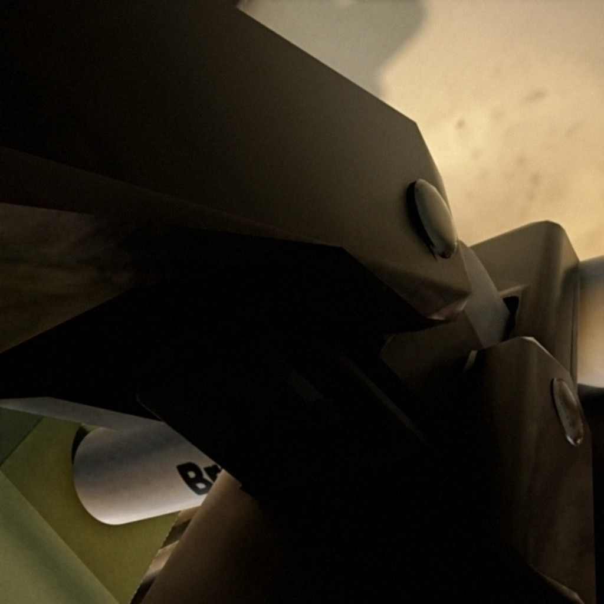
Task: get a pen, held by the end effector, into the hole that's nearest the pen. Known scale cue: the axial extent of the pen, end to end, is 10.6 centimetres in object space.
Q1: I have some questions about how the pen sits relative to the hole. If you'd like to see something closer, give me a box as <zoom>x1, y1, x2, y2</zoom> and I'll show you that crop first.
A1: <zoom>0, 354, 250, 604</zoom>
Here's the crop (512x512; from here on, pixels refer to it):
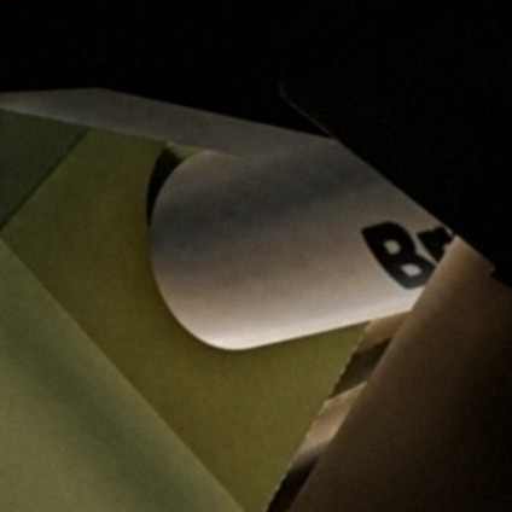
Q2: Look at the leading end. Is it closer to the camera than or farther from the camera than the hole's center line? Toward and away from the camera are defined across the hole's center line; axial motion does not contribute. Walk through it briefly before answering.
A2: Leading end at (231, 247), hole at (226, 216)
Gap along the axis ≈ 8.3 mm
Pushed straight in, it lands at (170, 265)
Its miss has a component of 66.7 px closer to the camera
Scale that way ≈ 8.21 px/mm
Offset = 66.7 / 8.21 = 8.1 mm
=> closer
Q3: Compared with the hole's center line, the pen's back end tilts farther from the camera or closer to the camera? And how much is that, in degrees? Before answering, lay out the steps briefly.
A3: If it were straight, the pen would be seen about 43° from end-on
It's seen about 42° from end-on
Its back end leans 43 - 42 = 1° closer to the camera, so its leading end points farther from the camera
=> closer, 1°
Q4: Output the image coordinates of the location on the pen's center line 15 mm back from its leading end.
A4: (349, 210)
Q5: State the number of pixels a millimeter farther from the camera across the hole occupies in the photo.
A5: 7.8
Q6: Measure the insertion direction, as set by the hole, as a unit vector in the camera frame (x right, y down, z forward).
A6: [-0.81, 0.32, 0.48]
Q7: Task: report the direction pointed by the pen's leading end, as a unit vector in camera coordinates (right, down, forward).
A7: [-0.80, 0.33, 0.50]
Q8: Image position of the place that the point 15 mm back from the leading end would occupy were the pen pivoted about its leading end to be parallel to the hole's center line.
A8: (352, 210)
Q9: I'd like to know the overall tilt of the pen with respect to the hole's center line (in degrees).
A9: 1°
